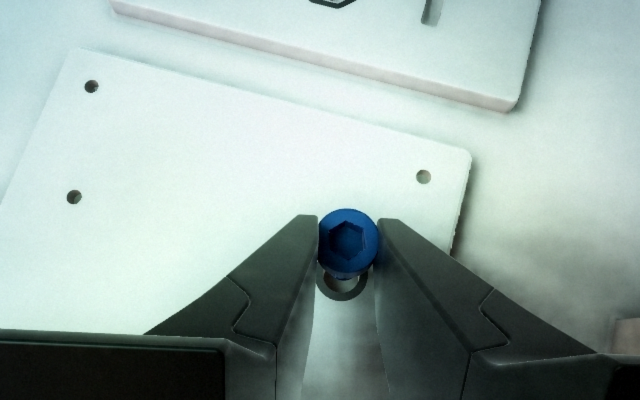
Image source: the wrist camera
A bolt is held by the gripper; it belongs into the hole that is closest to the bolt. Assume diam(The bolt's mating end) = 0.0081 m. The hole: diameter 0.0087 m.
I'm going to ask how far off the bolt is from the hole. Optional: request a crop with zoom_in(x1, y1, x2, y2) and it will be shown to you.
zoom_in(290, 220, 390, 320)
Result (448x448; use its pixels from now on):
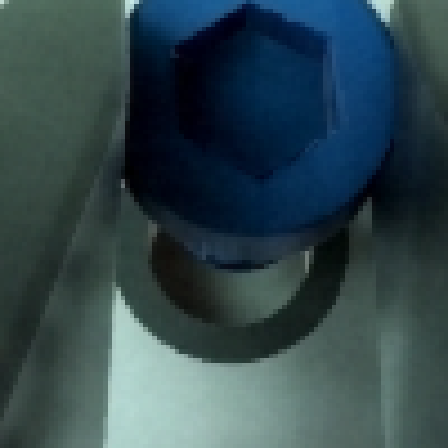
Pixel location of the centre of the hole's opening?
(229, 242)
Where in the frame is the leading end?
(239, 195)
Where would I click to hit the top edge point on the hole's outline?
(228, 159)
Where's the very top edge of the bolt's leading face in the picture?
(239, 119)
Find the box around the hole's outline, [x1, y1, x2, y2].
[146, 161, 311, 326]
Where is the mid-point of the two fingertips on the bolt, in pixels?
(220, 95)
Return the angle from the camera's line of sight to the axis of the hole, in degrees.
7
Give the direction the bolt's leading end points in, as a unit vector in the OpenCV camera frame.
[0.02, 0.27, 0.96]
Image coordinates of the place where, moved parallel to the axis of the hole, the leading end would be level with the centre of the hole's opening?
(239, 197)
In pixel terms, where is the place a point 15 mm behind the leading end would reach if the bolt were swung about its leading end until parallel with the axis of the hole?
(245, 150)
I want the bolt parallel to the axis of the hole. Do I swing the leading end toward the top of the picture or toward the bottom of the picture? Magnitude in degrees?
1 degree up
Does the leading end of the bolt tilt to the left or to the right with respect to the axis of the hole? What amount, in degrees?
0 degrees
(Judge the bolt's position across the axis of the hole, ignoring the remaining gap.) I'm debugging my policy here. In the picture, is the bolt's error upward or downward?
Upward
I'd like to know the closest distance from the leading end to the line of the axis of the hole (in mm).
2.5
